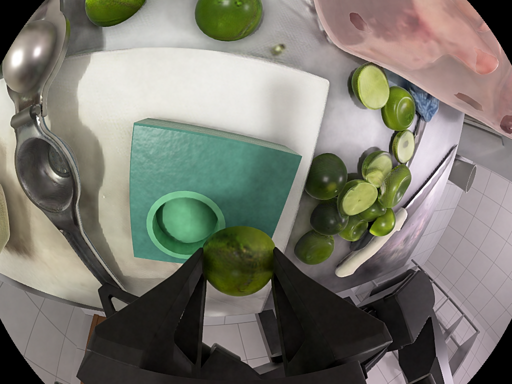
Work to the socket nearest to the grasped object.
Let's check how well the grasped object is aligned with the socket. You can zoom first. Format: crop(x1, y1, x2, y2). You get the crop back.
crop(100, 100, 370, 370)
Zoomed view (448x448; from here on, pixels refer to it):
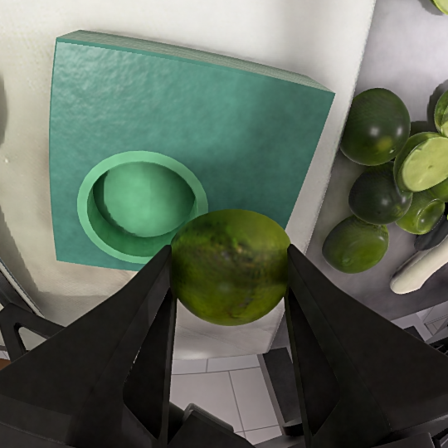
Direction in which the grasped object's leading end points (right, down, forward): [-0.12, -0.40, 0.91]
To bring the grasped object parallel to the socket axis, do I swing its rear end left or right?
Right
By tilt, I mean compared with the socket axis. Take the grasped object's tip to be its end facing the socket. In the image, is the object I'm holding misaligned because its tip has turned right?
Yes
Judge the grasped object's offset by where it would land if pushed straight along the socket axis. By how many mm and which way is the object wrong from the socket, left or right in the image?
31.3 mm right
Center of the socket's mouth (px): (141, 214)
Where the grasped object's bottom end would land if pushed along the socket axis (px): (219, 220)
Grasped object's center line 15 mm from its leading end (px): (232, 293)
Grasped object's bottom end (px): (230, 262)
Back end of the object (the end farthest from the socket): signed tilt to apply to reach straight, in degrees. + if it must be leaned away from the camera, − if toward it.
2°
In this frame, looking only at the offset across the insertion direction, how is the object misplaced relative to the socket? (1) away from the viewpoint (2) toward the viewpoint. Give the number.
1
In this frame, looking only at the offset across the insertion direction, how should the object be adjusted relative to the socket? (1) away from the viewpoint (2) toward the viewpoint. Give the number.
2
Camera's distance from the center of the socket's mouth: 13.3 cm
